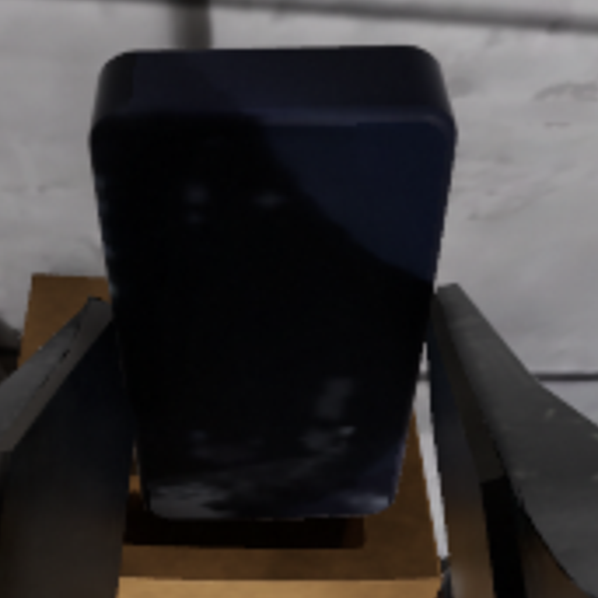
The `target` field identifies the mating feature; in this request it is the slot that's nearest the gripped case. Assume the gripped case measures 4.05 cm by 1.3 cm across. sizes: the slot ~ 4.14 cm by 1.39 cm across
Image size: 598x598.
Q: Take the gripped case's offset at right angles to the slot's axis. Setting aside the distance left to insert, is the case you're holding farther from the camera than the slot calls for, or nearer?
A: Farther

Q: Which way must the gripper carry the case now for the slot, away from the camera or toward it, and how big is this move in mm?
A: Toward the camera, 3 mm.

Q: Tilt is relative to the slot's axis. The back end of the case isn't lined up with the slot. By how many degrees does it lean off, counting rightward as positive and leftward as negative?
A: -4.9°

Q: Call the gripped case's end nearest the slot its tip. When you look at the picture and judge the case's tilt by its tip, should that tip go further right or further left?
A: The tip should go further left.

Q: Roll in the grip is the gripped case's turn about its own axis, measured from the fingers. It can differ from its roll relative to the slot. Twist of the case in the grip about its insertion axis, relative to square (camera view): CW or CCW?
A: CCW

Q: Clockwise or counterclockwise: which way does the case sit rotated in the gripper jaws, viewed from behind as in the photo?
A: Counterclockwise

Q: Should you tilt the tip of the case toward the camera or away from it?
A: toward

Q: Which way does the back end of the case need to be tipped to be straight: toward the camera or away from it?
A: The back end needs to be tipped away from the camera.

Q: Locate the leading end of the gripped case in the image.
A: (268, 488)

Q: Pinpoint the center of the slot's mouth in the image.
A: (240, 513)

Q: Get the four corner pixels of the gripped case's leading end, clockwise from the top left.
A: (156, 457), (378, 452), (385, 517), (153, 523)

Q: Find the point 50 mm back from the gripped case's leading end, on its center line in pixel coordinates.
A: (271, 296)

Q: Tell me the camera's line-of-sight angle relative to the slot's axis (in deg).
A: 32.3 degrees

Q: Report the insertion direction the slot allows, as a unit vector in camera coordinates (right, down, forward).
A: [-0.07, 0.84, 0.53]

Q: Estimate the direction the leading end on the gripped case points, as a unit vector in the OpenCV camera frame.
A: [0.02, 0.82, 0.58]

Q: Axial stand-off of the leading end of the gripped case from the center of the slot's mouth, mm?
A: 5 mm

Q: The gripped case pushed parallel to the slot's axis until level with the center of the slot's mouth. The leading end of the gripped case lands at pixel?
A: (266, 503)

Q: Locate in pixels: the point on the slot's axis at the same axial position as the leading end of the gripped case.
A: (242, 499)
